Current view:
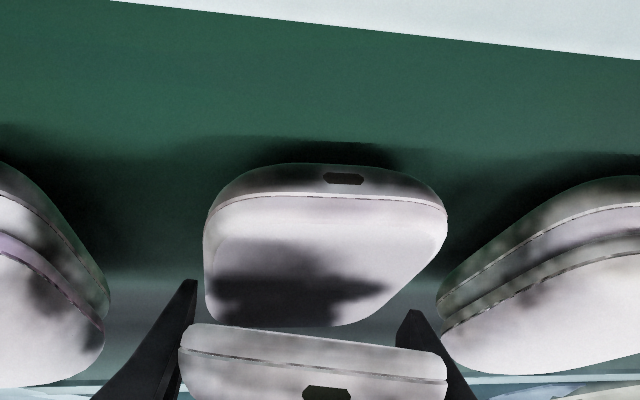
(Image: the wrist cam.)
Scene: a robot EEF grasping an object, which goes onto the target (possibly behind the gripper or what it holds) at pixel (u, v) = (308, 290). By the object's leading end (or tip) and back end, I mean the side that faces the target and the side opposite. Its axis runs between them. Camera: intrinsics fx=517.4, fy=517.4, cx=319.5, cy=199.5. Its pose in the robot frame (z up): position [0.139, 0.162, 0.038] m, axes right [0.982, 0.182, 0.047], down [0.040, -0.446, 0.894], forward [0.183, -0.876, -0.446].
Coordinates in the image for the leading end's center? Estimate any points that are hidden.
(299, 335)
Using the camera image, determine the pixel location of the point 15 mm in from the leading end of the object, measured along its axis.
(292, 394)
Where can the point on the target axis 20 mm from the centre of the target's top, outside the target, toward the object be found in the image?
(310, 364)
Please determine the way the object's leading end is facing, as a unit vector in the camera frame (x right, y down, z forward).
[0.12, -0.96, 0.25]
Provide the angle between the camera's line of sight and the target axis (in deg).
73°
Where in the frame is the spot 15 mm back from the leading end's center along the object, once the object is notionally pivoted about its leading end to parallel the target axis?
(301, 395)
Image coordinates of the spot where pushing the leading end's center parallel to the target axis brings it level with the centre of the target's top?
(298, 290)
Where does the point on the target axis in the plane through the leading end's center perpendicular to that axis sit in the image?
(309, 334)
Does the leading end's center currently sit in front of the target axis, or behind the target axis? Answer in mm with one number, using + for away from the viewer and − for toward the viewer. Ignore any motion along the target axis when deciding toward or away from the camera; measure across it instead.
0.1
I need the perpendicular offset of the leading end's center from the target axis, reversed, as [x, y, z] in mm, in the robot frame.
[2.7, 0.5, 0.0]
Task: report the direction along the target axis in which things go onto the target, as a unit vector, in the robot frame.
[0.00, 0.00, -1.00]
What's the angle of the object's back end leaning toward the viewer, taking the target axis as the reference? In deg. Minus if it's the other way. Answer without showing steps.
-12
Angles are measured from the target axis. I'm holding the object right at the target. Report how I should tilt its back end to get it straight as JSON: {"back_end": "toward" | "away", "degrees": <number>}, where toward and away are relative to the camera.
{"back_end": "toward", "degrees": 12}
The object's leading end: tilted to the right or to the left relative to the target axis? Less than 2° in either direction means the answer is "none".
right
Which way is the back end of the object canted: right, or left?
It's canted left.
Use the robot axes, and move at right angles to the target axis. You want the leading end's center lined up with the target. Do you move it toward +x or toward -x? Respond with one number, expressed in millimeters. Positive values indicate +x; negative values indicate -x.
2.7
